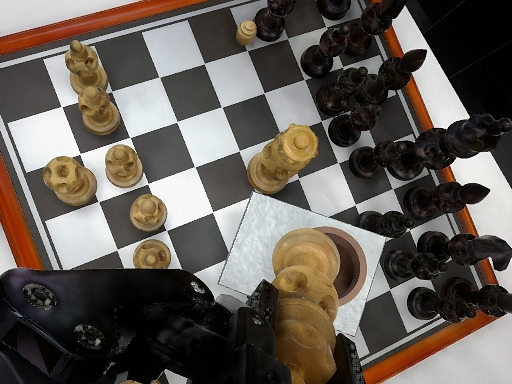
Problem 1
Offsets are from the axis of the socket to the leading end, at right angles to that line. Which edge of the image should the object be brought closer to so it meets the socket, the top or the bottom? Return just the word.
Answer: bottom
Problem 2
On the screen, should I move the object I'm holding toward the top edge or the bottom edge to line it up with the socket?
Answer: bottom
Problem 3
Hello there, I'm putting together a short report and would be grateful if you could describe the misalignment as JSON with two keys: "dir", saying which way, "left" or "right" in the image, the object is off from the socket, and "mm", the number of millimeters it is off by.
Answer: {"dir": "left", "mm": 12}
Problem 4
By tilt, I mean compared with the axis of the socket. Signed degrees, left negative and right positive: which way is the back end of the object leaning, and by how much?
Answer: -3°
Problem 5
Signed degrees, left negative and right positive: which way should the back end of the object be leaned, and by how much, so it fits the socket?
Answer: +3°
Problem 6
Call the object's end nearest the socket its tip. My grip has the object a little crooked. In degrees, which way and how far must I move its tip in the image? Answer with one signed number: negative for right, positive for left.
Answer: 3°
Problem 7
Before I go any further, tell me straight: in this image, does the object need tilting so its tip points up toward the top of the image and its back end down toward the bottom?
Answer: No
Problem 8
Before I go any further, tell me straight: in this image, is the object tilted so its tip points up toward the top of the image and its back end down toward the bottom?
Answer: Yes
